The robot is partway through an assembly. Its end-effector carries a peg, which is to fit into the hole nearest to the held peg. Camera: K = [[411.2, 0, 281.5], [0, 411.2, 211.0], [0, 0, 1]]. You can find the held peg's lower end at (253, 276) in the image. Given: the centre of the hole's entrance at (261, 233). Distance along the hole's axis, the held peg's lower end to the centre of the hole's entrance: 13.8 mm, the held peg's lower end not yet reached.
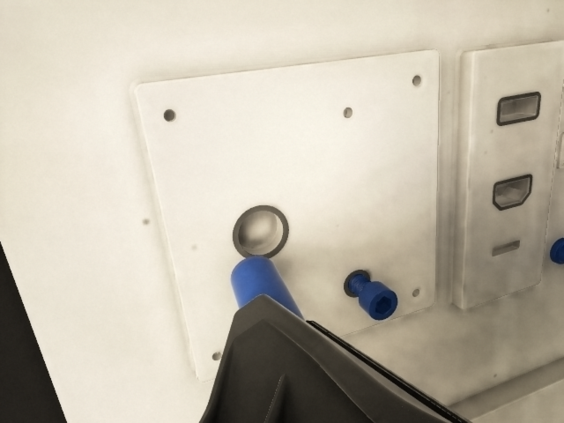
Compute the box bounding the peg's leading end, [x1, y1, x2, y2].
[230, 255, 276, 297]
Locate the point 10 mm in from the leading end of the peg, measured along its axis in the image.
(260, 292)
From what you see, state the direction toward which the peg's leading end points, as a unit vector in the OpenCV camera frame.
[-0.28, -0.36, 0.89]
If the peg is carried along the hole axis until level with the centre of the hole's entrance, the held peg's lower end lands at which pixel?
(243, 260)
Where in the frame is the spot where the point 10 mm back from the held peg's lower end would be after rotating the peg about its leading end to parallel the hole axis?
(262, 290)
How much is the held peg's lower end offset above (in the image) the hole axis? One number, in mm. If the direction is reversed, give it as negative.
-9.4
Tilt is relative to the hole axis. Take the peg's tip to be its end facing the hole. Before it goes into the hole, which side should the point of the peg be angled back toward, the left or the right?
It should be angled back toward the left.
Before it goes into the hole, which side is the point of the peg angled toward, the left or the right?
It's angled toward the right.
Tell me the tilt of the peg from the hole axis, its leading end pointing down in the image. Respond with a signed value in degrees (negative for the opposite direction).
-4.4
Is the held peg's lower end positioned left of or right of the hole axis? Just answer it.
Left
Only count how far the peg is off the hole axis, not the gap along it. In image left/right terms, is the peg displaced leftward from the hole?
Yes
